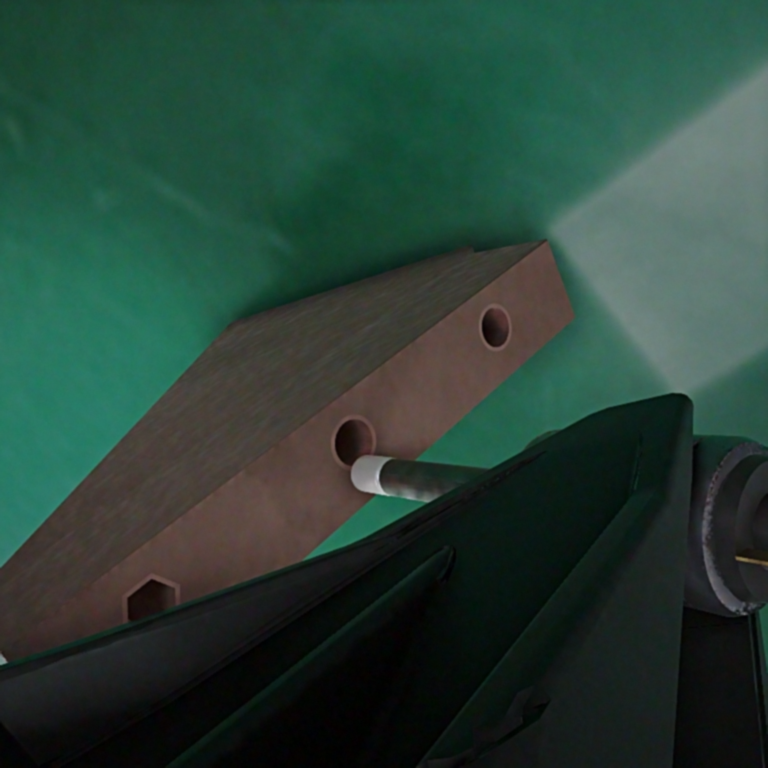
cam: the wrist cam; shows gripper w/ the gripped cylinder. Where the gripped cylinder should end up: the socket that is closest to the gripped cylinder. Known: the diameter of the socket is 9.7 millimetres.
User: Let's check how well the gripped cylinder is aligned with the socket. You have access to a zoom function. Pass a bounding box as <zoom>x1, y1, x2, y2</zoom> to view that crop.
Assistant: <zoom>310, 410, 470, 570</zoom>
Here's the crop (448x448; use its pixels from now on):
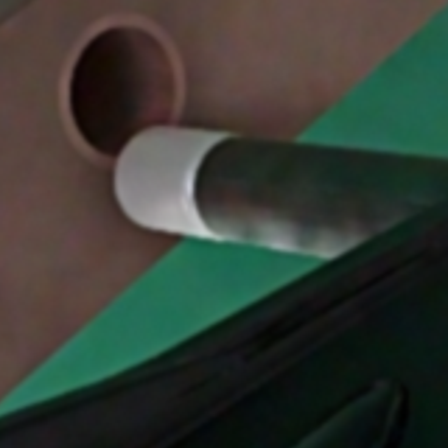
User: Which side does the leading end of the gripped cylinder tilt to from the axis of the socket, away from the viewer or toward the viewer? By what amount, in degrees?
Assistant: 4 deg away
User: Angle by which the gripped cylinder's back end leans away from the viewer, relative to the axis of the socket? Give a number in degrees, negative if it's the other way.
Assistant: -4
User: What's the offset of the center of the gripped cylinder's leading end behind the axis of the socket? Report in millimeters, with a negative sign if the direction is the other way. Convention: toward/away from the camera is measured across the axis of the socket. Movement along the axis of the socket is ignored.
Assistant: 1.6
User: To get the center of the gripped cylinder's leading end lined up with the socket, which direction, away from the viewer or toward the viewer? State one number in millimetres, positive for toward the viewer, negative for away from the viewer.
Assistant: 1.6
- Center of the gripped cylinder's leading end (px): (152,176)
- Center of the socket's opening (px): (123,91)
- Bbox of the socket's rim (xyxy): [70, 25, 174, 157]
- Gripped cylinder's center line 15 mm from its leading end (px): (276,193)
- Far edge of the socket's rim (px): (174,98)
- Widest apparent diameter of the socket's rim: 132 px
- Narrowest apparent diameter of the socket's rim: 105 px
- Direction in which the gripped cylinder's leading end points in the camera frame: [-0.58, 0.02, 0.82]
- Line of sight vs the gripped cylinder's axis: 34 deg
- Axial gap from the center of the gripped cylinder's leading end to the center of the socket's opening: 2.6 mm
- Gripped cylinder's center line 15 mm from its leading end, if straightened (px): (287,196)
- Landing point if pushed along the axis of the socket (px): (130,172)
